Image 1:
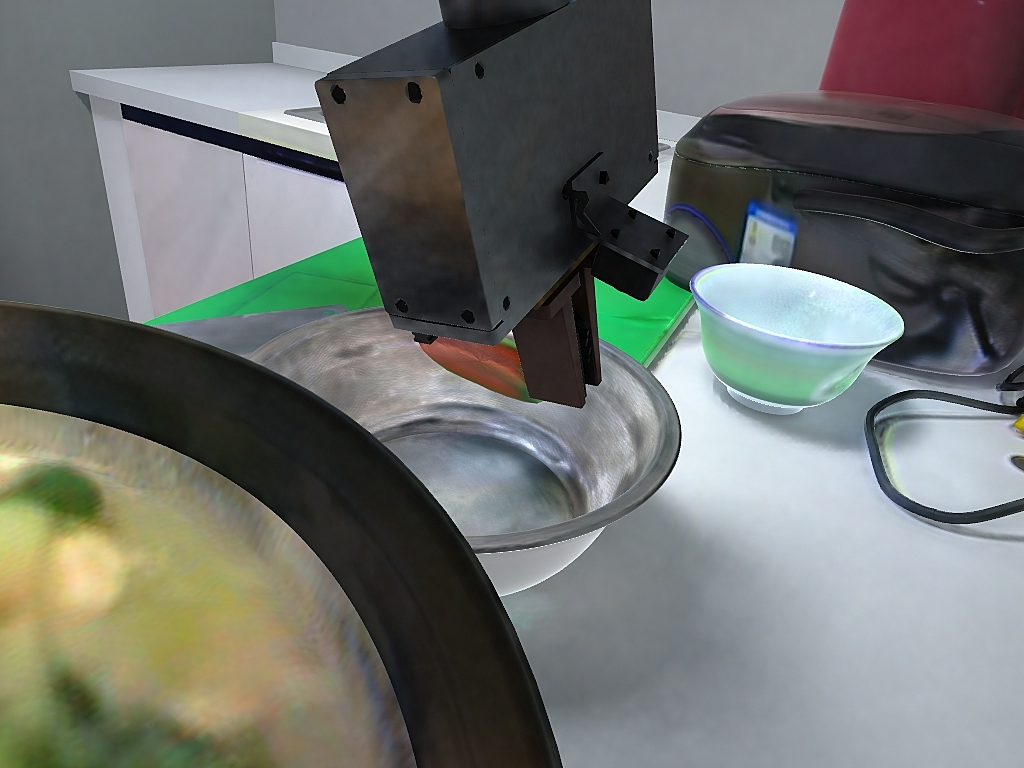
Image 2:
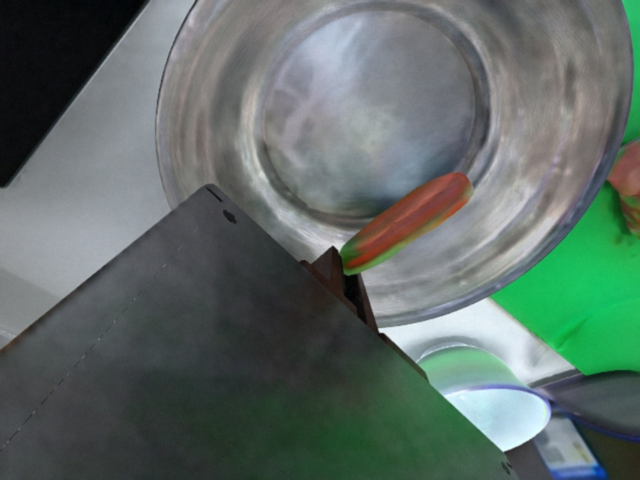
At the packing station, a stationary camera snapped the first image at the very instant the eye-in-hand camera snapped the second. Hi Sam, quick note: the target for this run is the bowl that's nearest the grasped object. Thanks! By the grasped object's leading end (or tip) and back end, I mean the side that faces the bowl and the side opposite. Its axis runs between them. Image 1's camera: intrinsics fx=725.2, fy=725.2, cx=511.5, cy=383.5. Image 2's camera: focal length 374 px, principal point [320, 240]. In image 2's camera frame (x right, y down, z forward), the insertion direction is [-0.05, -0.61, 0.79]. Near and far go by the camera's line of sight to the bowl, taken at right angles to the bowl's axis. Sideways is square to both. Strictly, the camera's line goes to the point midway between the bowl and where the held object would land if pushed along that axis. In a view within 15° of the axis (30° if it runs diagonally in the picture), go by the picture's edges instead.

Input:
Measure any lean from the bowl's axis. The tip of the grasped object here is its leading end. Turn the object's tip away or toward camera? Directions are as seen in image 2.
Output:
away

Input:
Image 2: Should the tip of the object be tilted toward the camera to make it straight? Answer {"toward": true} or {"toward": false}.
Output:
{"toward": false}

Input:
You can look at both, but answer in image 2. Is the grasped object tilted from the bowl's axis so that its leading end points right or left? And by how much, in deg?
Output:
right, 5 degrees

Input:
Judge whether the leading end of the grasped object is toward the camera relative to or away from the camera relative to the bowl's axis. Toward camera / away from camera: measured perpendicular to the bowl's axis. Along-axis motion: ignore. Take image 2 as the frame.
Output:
away

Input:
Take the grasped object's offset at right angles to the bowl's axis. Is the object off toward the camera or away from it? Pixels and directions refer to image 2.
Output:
away

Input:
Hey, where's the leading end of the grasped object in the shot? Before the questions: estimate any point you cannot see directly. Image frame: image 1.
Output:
[480, 384]

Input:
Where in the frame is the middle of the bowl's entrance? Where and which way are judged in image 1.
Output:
[453, 395]

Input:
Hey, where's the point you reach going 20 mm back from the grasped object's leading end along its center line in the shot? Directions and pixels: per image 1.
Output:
[487, 348]

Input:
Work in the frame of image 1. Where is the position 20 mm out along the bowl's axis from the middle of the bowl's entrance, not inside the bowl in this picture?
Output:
[455, 358]

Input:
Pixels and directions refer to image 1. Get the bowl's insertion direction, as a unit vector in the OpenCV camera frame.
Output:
[-0.09, 0.87, 0.48]

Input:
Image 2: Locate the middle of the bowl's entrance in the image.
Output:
[388, 181]

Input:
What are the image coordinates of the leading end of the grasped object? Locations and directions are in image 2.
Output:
[389, 209]

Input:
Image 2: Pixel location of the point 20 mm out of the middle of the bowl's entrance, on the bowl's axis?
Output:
[396, 203]

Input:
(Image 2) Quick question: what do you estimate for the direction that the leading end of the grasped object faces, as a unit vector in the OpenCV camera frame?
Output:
[-0.01, -0.69, 0.72]

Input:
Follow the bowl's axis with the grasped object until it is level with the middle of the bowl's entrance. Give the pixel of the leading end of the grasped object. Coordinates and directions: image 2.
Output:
[388, 205]

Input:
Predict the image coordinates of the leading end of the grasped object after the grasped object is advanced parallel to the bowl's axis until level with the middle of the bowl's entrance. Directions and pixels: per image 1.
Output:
[479, 391]
